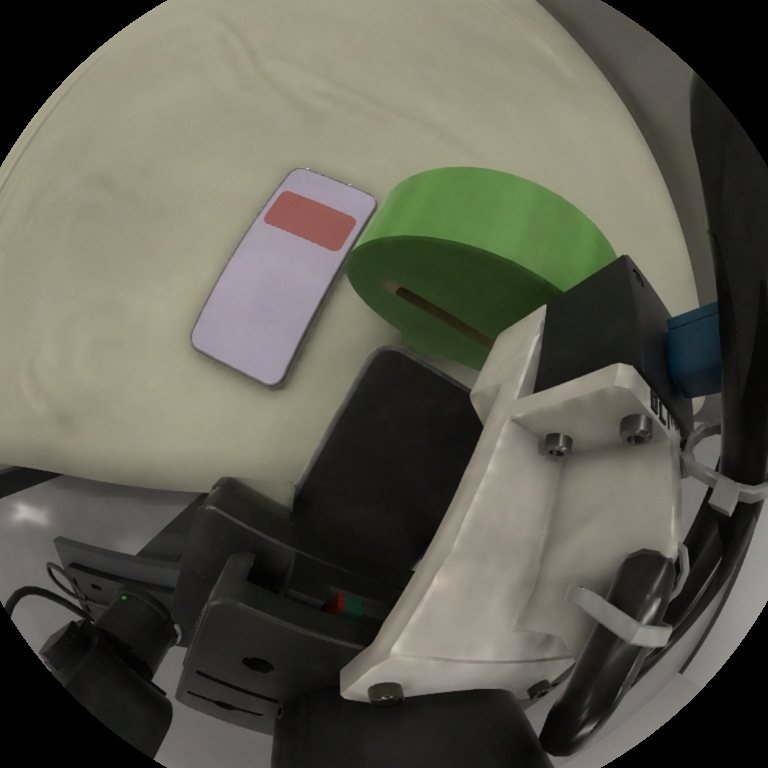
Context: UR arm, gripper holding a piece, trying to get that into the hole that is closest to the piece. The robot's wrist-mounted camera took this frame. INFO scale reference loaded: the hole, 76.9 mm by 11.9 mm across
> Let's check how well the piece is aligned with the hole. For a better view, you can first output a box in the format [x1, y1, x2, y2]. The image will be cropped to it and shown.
[240, 250, 680, 690]
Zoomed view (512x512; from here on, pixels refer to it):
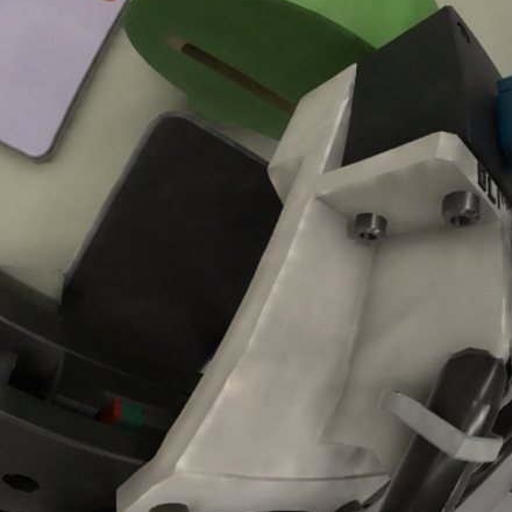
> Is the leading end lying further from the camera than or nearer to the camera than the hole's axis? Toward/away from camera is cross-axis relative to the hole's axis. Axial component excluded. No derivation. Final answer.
Further
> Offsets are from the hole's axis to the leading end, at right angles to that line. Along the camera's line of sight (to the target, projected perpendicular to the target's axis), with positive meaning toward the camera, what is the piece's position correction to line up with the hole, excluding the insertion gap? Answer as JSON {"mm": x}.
{"mm": 4.1}
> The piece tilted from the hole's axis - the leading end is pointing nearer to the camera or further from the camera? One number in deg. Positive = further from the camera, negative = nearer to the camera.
-6
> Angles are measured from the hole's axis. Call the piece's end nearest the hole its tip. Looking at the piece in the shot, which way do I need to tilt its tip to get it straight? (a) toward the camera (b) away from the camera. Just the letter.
b
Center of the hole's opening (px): [269, 96]
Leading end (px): [247, 148]
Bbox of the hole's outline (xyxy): [178, 41, 347, 141]
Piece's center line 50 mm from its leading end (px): [182, 257]
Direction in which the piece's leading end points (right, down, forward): [0.50, -0.87, -0.05]
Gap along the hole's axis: 21.9 mm
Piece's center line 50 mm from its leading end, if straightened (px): [191, 266]
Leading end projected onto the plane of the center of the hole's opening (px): [268, 99]
